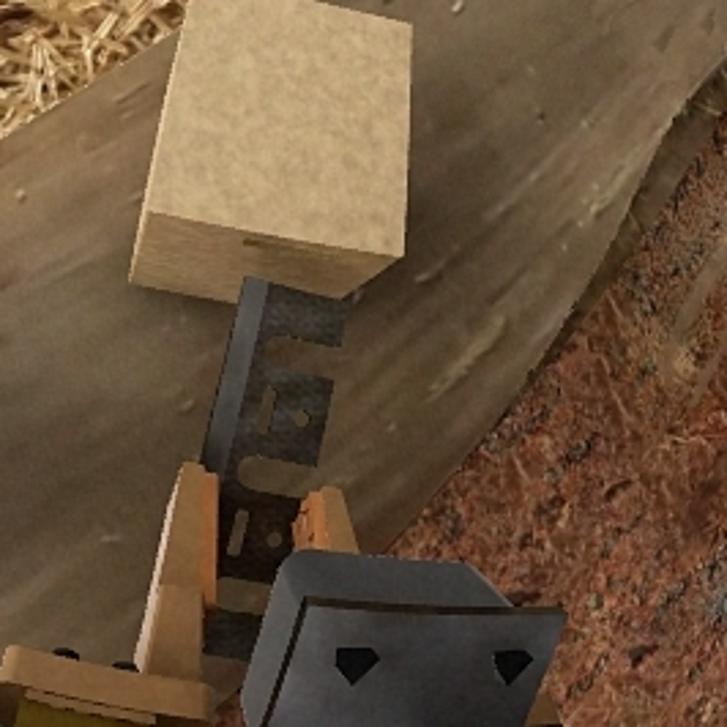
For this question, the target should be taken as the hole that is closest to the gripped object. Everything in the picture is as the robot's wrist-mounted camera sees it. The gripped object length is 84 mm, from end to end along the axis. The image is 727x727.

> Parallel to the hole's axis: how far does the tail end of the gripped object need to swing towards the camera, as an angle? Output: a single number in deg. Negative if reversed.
0.7
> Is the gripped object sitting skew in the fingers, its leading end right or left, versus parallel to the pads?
right
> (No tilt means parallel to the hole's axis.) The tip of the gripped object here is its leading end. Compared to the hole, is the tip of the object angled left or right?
Right.
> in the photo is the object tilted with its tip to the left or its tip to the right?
right
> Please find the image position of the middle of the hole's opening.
[301, 251]
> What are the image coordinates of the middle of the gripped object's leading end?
[296, 289]
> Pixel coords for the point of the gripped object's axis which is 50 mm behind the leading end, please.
[248, 507]
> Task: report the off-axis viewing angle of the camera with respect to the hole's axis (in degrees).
72.6°
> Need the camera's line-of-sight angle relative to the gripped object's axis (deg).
76.2°
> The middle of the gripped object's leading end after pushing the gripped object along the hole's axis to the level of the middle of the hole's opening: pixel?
[300, 256]
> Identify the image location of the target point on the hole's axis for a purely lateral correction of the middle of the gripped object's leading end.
[297, 285]
